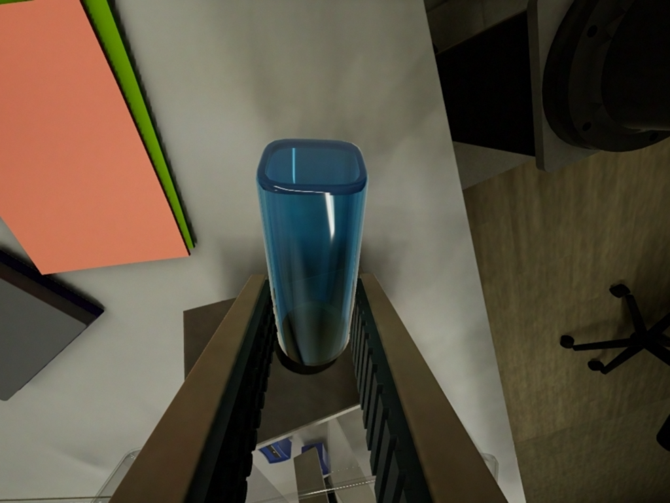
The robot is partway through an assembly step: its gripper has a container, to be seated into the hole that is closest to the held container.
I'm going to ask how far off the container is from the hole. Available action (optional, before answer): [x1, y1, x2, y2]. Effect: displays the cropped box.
[80, 80, 480, 480]
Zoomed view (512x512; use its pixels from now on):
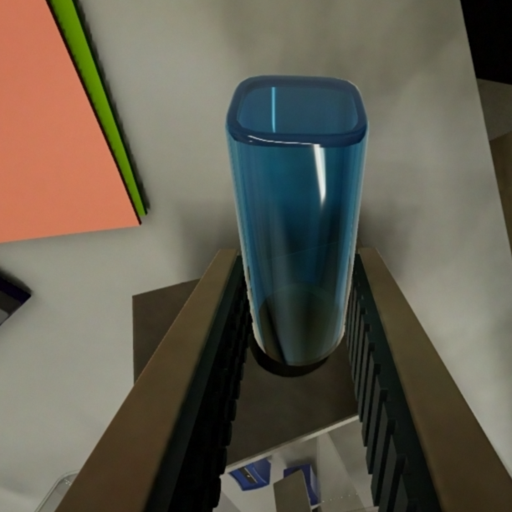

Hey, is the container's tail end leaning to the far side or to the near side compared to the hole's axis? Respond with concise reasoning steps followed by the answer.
If it were straight, the container would be seen about 19° from end-on
It's seen about 28° from end-on
Its tail end leans 28 - 19 = 9° to the far side, so its leading end points to the near side
Final answer: far side

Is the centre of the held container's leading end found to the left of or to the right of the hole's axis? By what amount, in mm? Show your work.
Leading end at (299, 318), hole at (292, 329)
Gap along the axis ≈ 18.5 mm
Pushed straight in, it lands at (299, 338)
Its miss has a component of 6.7 px right
Scale that way ≈ 3.09 px/mm
Offset = 6.7 / 3.09 = 2.2 mm
Final answer: 2.2 mm right

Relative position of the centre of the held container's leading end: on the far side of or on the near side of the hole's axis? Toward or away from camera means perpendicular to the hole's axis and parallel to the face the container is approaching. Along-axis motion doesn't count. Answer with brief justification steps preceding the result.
Leading end at (299, 318), hole at (292, 329)
Gap along the axis ≈ 18.5 mm
Pushed straight in, it lands at (299, 338)
Its miss has a component of 8.9 px to the near side
Scale that way ≈ 3.12 px/mm
Offset = 8.9 / 3.12 = 2.9 mm
Final answer: near side

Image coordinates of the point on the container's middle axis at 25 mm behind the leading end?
(299, 263)

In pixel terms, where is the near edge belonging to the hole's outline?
(292, 377)

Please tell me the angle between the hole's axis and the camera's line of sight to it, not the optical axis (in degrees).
17

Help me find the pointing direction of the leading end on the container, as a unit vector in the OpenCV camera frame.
[-0.05, 0.71, 0.71]
